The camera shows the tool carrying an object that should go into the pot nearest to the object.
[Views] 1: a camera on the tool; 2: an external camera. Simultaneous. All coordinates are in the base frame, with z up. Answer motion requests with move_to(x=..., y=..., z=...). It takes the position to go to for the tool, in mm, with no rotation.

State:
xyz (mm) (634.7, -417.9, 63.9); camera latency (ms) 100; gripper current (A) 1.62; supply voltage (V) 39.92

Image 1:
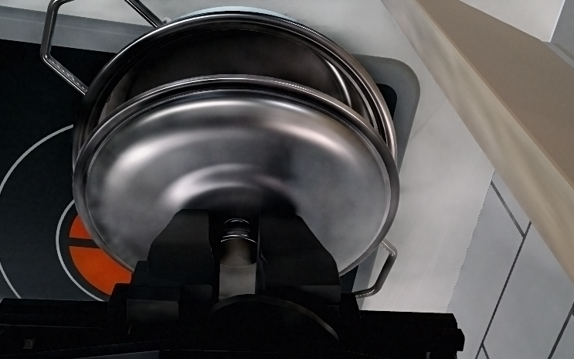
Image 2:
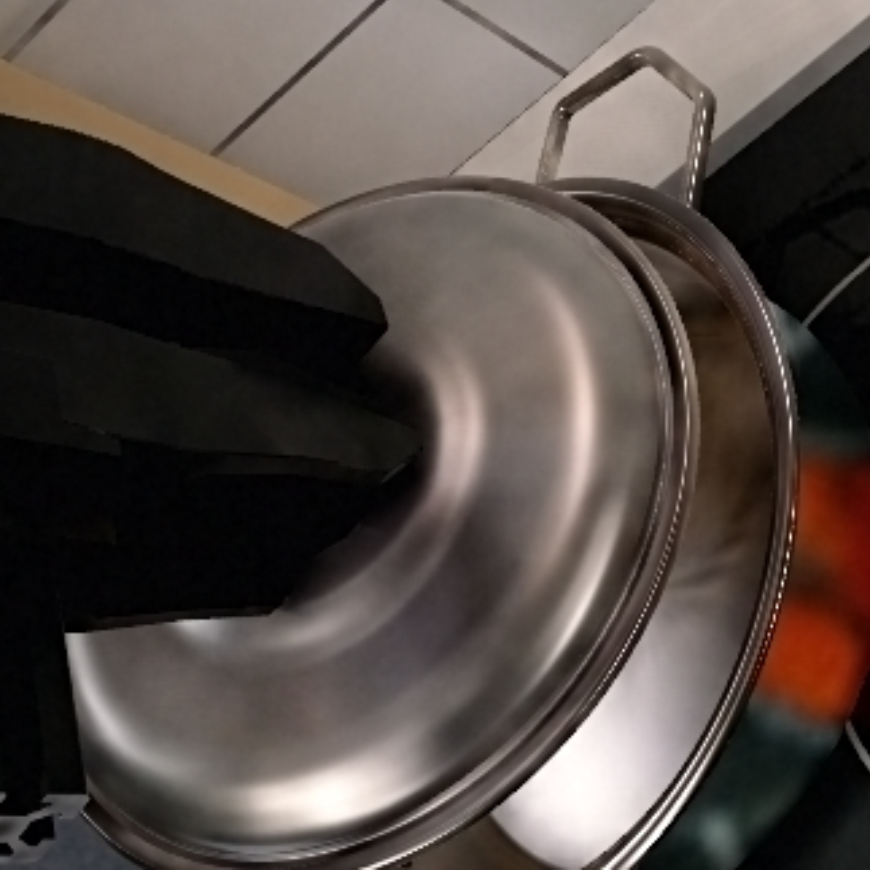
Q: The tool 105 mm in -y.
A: move_to(x=634.7, y=-522.9, z=63.9)

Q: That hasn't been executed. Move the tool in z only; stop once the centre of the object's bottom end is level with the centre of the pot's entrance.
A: move_to(x=634.7, y=-417.9, z=44.7)

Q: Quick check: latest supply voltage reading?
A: 39.92 V
